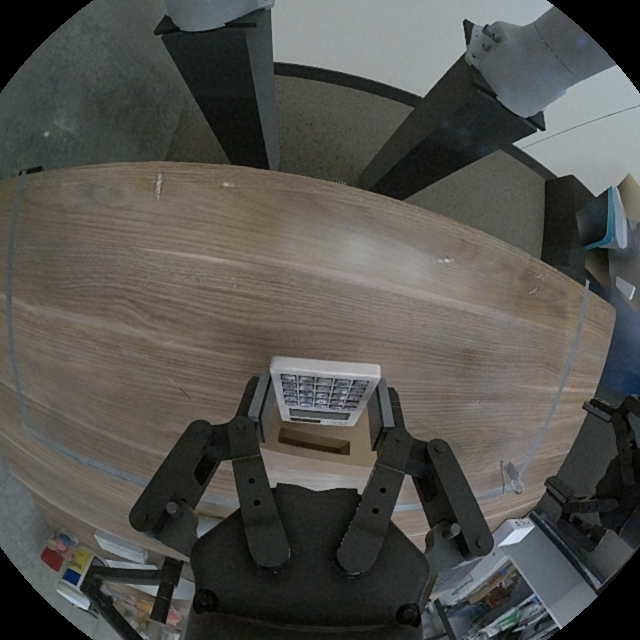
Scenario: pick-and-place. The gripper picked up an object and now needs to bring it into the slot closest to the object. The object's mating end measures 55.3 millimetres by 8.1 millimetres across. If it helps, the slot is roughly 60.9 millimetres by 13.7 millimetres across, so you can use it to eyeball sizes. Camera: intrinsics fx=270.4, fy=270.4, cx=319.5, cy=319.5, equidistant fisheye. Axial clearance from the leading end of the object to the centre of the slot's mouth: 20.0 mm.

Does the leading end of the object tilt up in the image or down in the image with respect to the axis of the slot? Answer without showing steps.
up
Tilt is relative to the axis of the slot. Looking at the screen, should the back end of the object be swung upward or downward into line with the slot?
upward
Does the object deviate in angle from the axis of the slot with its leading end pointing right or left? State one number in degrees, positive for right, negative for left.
16
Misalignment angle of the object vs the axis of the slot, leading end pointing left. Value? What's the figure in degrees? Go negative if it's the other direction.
-16
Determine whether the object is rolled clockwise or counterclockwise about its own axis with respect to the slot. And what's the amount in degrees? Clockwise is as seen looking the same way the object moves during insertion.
2 deg counterclockwise
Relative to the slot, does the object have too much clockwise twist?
No.
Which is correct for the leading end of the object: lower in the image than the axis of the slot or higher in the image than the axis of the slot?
higher
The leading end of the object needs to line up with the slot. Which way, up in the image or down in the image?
down
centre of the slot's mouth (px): [315, 442]
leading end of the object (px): [318, 419]
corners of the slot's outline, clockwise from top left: [280, 426], [350, 441], [349, 456], [277, 442]
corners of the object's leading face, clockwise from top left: [283, 411], [353, 417], [353, 426], [282, 420]
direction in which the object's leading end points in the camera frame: [-0.05, 0.62, 0.79]
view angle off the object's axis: 17 deg
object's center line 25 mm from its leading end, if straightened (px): [329, 405]
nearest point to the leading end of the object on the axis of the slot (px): [323, 434]
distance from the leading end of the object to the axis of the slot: 1.24 cm
